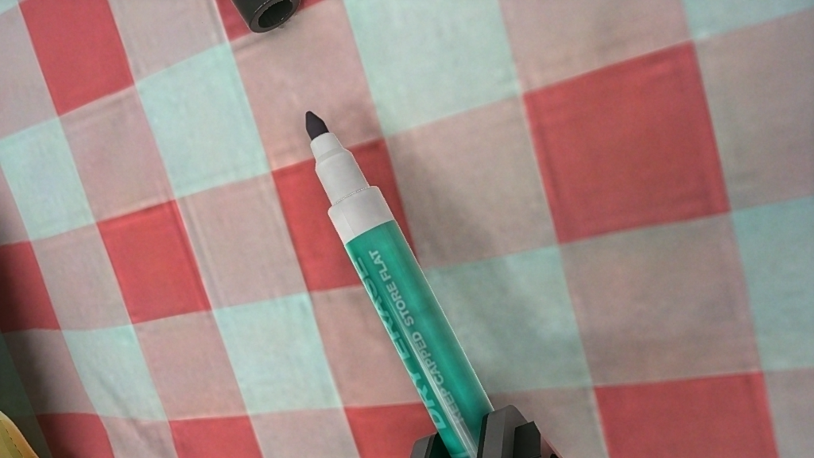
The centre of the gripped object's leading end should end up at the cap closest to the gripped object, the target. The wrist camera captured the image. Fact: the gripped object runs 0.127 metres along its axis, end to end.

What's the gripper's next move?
Swing the gripped object's back end 7 degrees right and 5 degrees farther from the camera, pivoting on its leading end. Move the gripped object 7.6 mm right and 5.3 mm farther from the camera. Then push it straight in.
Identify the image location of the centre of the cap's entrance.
x=275, y=14
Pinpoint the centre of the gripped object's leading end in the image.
x=307, y=111
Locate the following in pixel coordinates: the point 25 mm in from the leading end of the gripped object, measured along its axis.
x=350, y=195
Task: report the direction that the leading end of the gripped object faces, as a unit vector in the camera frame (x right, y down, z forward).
[-0.46, -0.88, 0.10]
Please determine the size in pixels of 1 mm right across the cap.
3.7
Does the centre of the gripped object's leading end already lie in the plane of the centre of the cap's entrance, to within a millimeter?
no
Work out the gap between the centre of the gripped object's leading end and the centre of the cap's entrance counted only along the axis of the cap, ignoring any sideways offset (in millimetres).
28.7
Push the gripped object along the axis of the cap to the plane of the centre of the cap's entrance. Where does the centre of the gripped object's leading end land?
x=247, y=22
